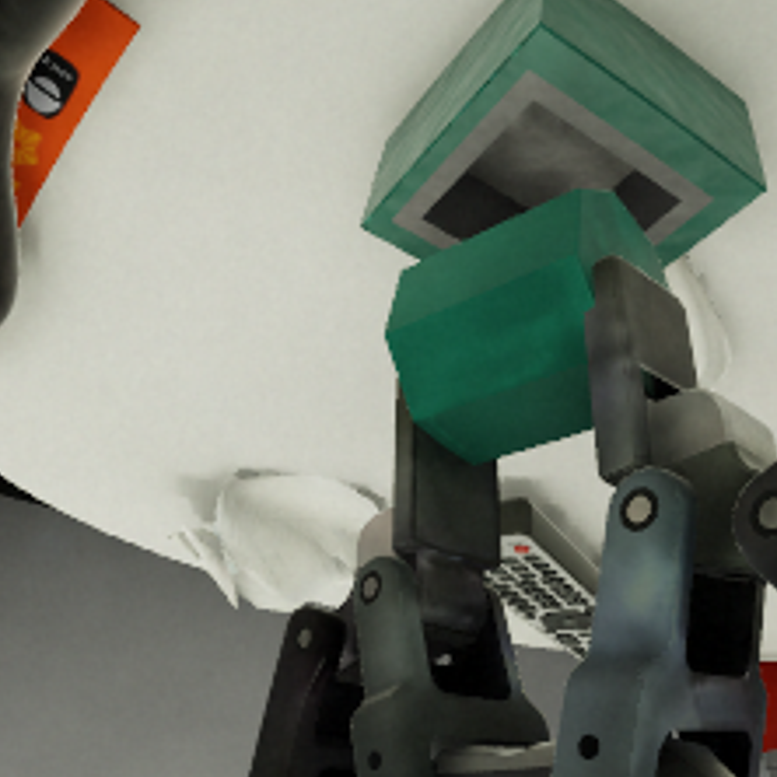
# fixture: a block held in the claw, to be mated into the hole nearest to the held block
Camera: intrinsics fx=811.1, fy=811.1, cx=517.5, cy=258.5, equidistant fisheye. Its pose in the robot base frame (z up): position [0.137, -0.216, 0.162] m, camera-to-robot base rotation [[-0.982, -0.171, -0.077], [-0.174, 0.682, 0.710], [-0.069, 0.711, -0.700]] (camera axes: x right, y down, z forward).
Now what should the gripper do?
Turn the block 19 deg counterclockwise, as seen from its back end. Then push it straight in.
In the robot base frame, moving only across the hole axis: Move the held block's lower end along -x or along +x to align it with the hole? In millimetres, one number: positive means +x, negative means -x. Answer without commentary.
0.3
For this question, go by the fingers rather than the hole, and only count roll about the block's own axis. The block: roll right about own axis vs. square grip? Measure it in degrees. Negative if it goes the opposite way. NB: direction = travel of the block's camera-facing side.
7
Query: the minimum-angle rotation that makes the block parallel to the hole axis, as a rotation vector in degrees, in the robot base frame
[-2, -1, 0]
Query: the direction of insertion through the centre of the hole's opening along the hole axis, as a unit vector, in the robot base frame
[0.00, 0.00, -1.00]
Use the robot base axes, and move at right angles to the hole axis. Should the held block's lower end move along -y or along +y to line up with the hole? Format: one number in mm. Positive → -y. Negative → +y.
-0.4
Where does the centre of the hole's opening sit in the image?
(549, 209)
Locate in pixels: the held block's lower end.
(547, 256)
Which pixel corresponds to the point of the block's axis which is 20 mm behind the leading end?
(540, 331)
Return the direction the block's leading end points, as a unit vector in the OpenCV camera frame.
[0.09, -0.69, 0.72]
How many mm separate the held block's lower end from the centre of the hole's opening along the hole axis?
14.5 mm
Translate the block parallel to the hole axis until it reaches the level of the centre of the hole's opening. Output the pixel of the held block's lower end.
(550, 208)
